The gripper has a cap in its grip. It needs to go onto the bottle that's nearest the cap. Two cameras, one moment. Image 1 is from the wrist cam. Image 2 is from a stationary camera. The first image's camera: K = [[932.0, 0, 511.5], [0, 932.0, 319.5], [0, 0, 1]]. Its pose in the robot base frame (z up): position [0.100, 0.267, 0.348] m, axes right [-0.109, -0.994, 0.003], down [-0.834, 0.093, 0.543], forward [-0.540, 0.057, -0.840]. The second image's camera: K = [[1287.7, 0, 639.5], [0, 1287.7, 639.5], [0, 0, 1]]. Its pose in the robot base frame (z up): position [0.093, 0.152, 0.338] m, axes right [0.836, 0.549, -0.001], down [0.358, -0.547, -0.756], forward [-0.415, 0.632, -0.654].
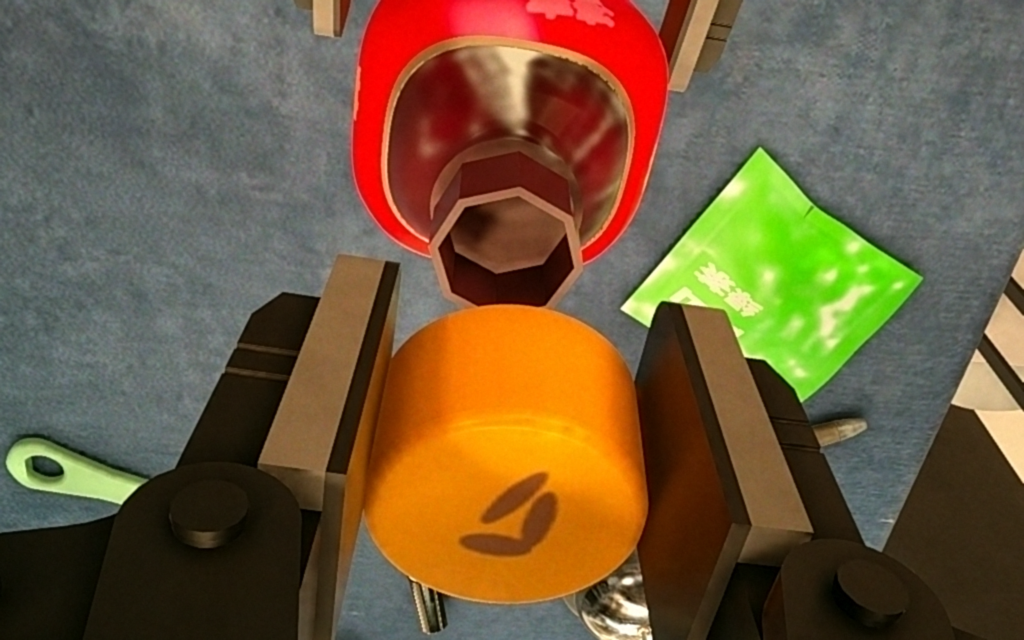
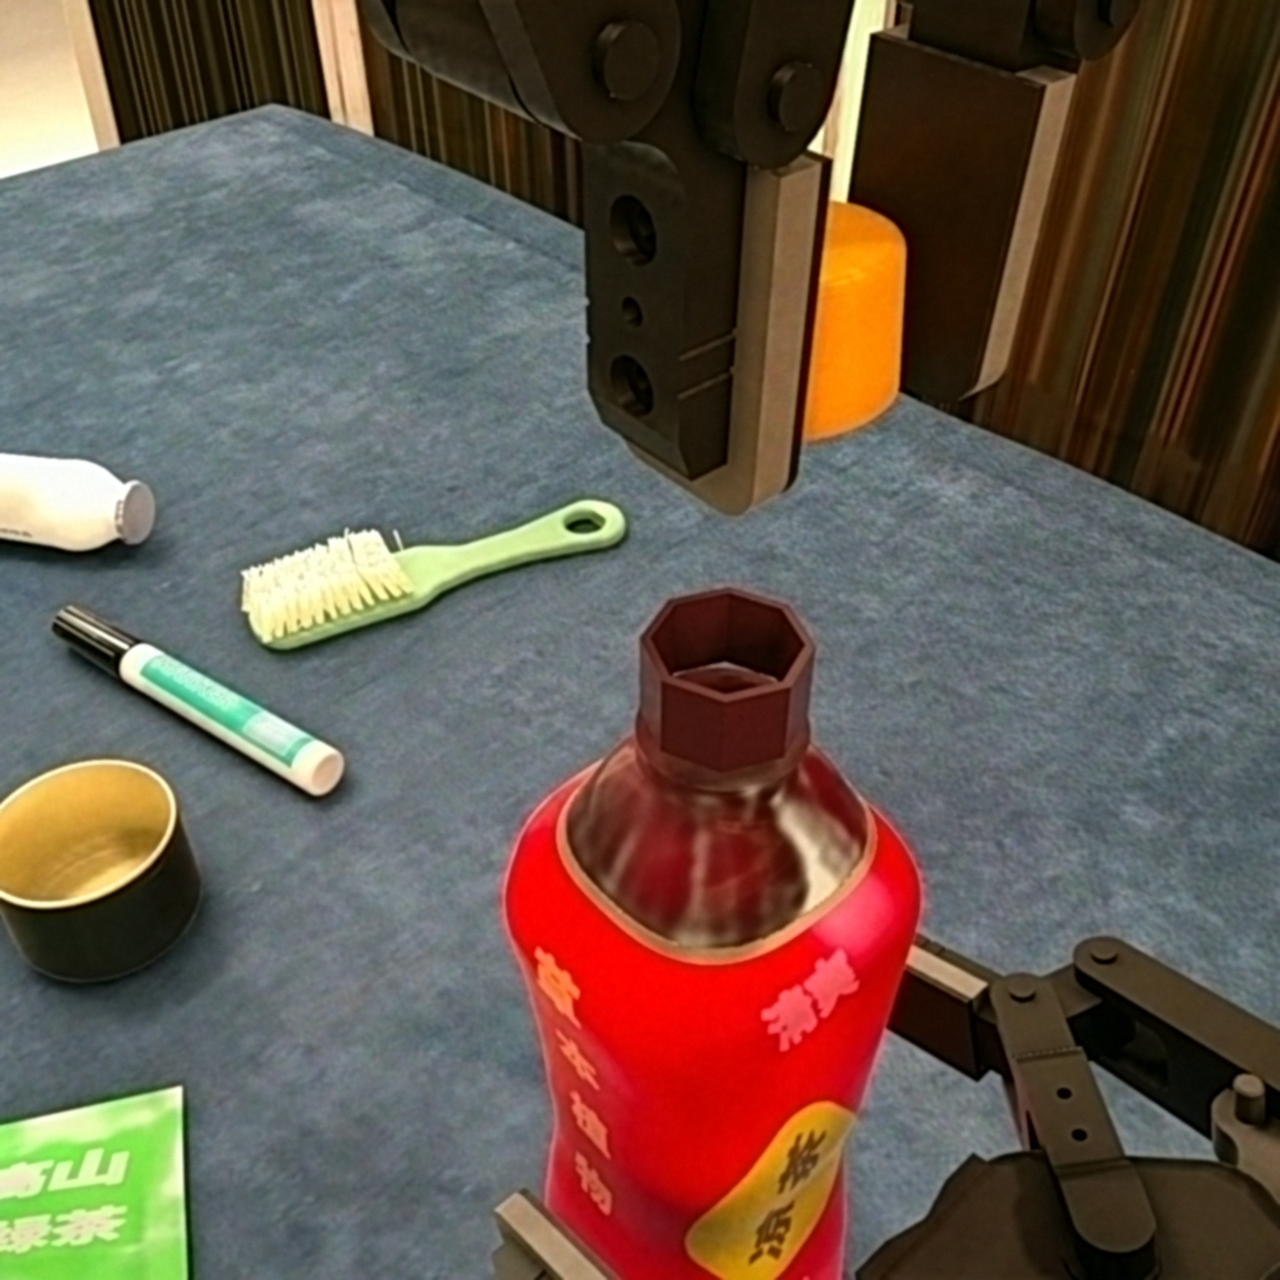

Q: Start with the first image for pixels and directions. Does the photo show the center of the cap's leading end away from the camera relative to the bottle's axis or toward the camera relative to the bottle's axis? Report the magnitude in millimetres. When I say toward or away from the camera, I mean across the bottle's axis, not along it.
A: Toward, 4.0 mm
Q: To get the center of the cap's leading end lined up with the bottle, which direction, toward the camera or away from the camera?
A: Away
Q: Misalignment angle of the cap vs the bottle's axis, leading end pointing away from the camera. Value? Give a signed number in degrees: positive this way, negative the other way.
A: -5
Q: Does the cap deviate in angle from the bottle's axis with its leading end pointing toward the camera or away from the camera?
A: Toward
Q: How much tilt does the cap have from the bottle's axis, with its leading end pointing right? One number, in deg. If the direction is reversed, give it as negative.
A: +1
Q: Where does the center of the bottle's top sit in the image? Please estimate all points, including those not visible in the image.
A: (506, 258)
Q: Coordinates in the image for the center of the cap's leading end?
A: (507, 404)
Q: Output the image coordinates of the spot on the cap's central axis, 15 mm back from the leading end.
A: (505, 501)
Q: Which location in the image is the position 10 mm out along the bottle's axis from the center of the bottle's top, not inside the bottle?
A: (506, 290)
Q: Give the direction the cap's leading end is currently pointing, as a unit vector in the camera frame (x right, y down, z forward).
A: [0.01, -0.61, 0.79]
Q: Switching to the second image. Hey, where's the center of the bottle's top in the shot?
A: (727, 641)
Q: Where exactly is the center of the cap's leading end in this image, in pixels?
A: (769, 383)
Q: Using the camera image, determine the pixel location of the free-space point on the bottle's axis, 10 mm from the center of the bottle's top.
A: (730, 586)
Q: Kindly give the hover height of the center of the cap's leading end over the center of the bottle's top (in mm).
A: 43.0 mm
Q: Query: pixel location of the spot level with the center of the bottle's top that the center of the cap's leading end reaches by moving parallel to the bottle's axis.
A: (749, 653)
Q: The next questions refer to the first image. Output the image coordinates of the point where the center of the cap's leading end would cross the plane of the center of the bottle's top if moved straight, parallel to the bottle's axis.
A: (508, 235)
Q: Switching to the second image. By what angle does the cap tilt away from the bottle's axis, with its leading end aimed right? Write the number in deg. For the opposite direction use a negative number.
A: +4
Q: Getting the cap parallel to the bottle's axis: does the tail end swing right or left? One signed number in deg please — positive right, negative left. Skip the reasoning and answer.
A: +4
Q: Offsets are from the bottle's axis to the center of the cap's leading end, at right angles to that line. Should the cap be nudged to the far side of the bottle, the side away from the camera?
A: Yes
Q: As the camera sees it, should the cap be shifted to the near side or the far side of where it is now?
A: the far side
